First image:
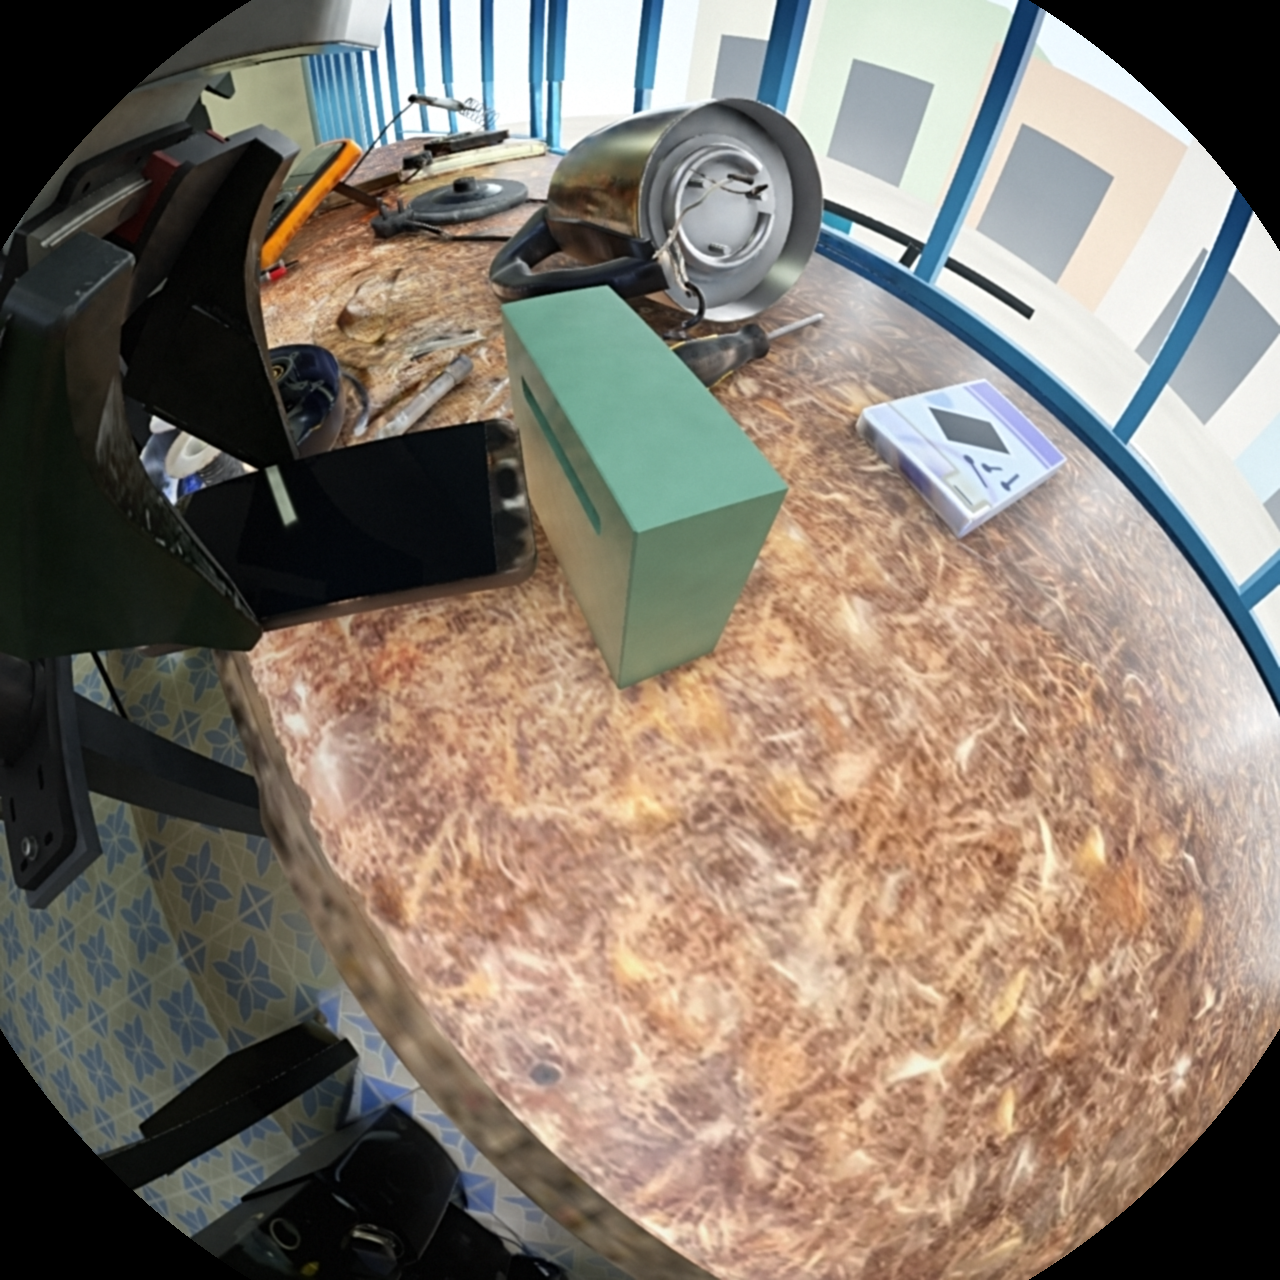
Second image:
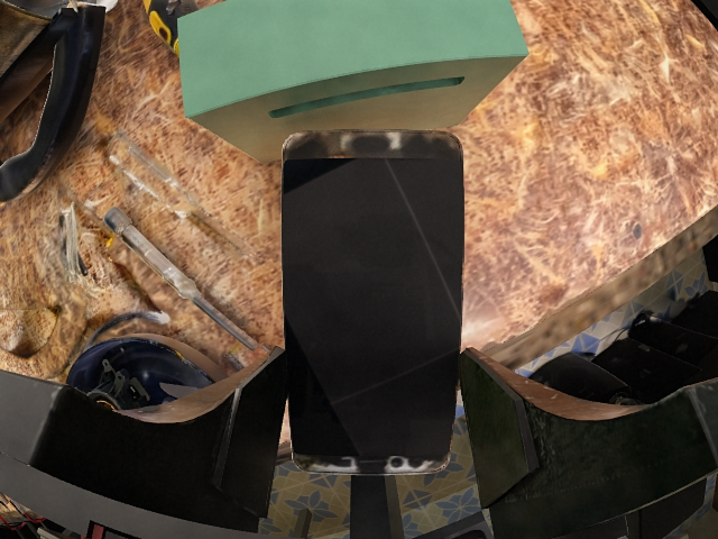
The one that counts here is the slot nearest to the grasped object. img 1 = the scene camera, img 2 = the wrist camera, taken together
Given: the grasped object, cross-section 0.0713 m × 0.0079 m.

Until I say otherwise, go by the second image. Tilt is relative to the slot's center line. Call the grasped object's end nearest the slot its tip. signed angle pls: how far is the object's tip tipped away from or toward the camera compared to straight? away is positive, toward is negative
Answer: +3°

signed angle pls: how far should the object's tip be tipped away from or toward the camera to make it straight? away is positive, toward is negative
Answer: -3°

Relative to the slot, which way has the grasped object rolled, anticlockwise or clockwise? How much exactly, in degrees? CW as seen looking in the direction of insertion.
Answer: 1° anticlockwise

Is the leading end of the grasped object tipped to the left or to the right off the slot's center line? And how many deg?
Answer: 11° right

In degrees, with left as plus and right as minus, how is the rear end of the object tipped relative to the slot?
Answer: +11°

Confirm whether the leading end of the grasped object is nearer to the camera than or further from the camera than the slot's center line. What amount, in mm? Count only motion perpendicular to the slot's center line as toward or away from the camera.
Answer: 15 mm further
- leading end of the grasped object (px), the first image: [527, 488]
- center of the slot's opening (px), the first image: [555, 445]
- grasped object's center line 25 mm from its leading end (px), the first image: [451, 500]
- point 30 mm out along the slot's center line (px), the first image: [460, 474]
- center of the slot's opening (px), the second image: [367, 94]
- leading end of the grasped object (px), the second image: [372, 131]
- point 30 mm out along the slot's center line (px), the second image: [385, 172]
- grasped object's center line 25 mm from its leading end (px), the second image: [373, 192]
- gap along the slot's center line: 10 mm
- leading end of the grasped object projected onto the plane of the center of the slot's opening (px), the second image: [367, 106]
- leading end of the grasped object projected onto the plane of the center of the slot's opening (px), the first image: [557, 479]

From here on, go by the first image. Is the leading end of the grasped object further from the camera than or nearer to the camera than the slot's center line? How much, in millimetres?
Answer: 11 mm further

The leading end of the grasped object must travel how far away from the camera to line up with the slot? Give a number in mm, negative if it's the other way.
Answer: -11
